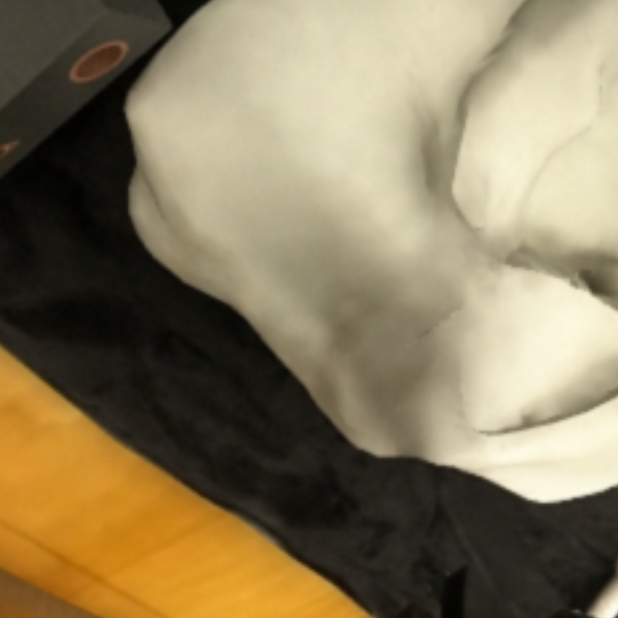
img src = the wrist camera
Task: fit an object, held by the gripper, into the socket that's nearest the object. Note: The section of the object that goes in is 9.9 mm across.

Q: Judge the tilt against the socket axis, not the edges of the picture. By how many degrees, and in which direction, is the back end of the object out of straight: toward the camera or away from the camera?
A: 24°, toward the camera

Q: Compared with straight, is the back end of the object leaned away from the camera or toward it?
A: Toward the camera

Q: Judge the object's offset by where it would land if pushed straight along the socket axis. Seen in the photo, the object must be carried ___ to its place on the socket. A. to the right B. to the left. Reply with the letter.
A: B

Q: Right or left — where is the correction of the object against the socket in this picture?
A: Left

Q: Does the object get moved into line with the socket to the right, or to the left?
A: left
